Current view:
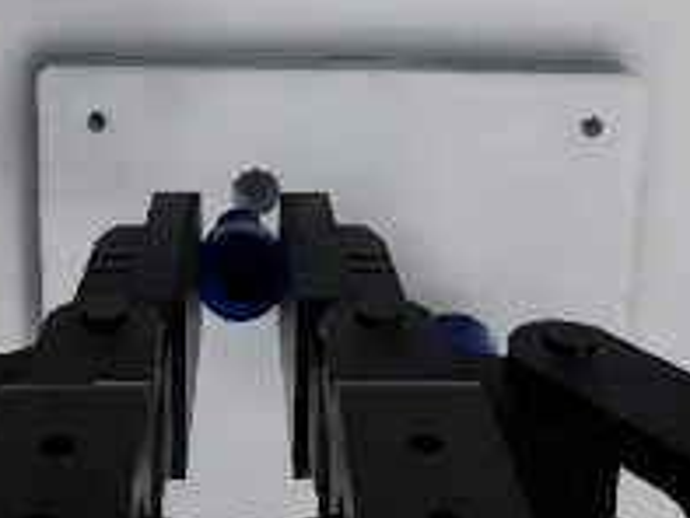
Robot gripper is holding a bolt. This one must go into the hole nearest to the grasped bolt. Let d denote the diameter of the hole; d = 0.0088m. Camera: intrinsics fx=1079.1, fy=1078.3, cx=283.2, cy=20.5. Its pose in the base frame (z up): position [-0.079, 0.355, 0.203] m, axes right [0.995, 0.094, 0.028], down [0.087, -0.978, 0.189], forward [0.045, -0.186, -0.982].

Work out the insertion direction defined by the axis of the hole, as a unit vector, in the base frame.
[0.00, 0.00, -1.00]
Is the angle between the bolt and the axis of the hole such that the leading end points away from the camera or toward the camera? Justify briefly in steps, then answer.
If it were straight, the bolt would be seen about 22° from end-on
It's seen about 12° from end-on
Its rear end leans 22 - 12 = 10° toward the camera, so its leading end points away from the camera
So: away
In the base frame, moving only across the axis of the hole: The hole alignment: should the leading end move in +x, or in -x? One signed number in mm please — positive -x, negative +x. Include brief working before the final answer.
Move right ≈ 2.8 mm, along [1.00, 0.08, 0.00]
Move away from the camera ≈ 1.6 mm, along [0.08, -1.00, 0.00]
x: 2.8 × 1.0 + 1.6 × 0.08 = 2.9 mm
So: -2.9
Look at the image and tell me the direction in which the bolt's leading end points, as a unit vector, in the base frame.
[-0.01, -0.17, -0.99]
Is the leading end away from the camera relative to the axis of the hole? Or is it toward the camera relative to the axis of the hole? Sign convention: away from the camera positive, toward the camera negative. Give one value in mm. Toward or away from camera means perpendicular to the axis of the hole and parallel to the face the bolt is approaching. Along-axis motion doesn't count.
-1.6
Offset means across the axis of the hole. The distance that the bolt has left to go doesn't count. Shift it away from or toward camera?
Away
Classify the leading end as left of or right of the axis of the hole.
left
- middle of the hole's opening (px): (255, 193)
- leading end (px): (238, 232)
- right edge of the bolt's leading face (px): (263, 232)
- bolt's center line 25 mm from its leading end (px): (240, 271)
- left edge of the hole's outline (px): (230, 192)
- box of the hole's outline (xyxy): [230, 170, 279, 215]
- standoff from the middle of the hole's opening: 22.9 mm
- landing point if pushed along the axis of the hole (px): (239, 184)
